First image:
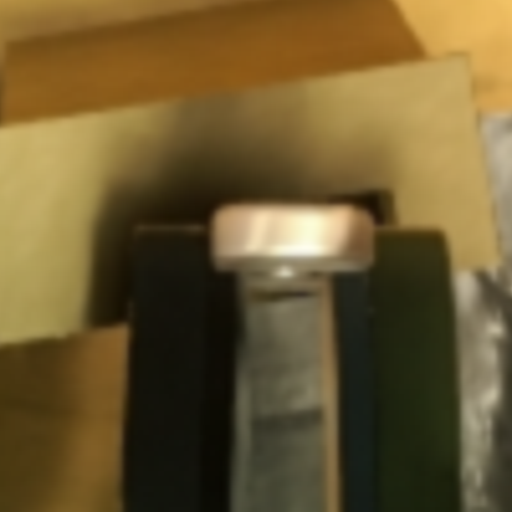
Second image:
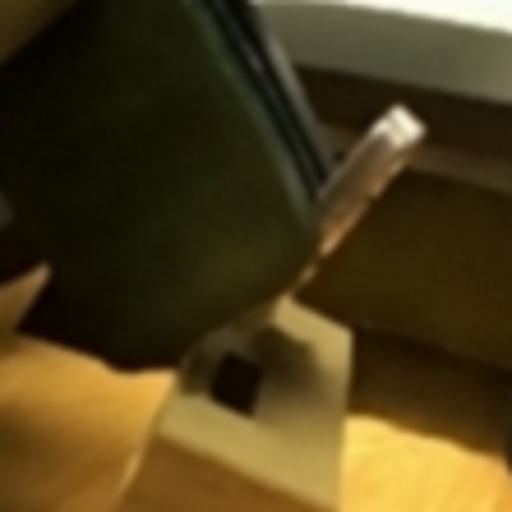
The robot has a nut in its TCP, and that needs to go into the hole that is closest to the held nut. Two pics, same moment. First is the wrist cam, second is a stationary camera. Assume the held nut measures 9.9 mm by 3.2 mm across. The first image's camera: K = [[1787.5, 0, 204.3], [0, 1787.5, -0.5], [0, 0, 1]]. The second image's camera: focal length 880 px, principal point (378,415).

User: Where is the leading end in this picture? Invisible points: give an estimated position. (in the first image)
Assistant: (285,267)
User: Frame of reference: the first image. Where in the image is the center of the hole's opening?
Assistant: (324,228)
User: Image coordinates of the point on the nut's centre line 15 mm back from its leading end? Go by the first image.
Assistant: (290,245)
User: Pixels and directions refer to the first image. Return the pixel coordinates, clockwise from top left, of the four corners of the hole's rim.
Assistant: (246,210), (392,187), (401,245), (255,268)
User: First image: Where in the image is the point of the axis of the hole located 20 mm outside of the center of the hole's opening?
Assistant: (340,248)
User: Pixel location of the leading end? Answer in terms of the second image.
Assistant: (238,327)
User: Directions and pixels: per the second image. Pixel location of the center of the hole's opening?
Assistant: (237,383)
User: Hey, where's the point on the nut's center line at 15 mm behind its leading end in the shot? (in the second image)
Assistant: (341,203)
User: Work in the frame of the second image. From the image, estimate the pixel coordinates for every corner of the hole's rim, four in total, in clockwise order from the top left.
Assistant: (225,348), (265,368), (251,422), (205,399)
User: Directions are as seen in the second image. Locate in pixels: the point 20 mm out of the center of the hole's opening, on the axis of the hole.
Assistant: (344,191)
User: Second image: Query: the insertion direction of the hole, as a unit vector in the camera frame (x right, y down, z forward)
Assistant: [-0.50, 0.77, 0.40]
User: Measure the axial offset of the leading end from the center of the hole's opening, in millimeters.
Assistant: 3.5
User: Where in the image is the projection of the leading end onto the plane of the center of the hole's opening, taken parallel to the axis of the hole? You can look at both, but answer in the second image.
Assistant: (222,357)
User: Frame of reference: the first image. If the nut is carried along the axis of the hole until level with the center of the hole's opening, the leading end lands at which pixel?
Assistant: (283,263)
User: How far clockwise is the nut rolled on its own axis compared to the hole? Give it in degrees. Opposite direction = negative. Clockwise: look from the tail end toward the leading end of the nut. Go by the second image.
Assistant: 10
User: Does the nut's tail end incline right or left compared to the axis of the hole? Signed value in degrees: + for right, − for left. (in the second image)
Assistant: 10
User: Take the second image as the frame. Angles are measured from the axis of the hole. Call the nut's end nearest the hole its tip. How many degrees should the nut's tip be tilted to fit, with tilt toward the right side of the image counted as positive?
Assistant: 10°
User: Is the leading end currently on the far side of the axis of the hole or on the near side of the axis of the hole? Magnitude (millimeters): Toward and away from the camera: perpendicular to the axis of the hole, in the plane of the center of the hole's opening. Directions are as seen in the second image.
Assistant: 3.2 mm to the far side
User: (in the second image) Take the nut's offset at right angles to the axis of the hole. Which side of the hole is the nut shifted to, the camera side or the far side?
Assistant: The far side, 3.2 mm.
